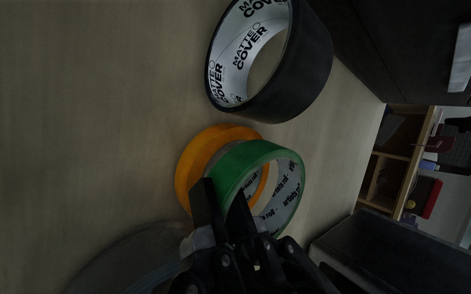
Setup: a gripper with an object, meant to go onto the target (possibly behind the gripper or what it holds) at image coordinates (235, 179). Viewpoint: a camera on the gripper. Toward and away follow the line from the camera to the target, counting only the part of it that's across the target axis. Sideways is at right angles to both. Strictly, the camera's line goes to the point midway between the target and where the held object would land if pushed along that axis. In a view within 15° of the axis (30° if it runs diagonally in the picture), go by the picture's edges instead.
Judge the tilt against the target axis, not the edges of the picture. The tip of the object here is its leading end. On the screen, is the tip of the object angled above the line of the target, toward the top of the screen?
Yes

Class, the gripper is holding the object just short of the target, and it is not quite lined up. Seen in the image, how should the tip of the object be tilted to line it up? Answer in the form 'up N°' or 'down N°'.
down 5°

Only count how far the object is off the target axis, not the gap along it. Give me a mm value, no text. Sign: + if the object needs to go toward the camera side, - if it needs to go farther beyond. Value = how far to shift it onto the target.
-12

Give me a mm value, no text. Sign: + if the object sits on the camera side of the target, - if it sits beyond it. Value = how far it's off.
12

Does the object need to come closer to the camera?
No.
